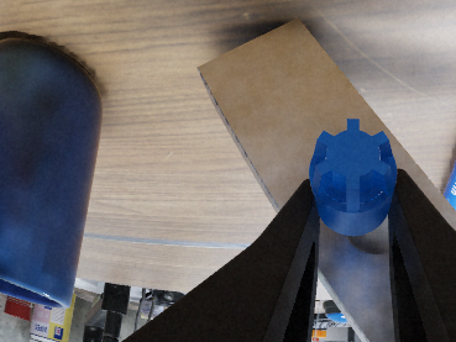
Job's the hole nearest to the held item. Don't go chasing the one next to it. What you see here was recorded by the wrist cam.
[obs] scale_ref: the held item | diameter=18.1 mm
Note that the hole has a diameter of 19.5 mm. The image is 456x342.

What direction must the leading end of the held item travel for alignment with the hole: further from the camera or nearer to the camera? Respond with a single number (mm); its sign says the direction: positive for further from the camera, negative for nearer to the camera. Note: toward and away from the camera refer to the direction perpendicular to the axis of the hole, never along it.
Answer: +1.9
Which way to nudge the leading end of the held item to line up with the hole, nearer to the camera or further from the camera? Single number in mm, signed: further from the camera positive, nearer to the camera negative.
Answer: +1.9
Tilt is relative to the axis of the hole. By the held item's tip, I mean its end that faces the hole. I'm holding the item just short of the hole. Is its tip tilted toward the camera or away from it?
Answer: Away from the camera.
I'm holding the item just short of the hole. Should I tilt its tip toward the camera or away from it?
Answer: Toward the camera.
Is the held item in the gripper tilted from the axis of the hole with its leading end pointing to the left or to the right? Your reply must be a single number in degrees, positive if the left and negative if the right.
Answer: +1
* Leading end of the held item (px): [353, 201]
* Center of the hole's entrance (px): [376, 221]
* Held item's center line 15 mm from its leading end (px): [353, 178]
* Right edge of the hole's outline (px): [411, 221]
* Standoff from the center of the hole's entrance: 19.8 mm
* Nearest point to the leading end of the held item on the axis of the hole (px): [379, 194]
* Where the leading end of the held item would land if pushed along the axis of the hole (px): [354, 227]
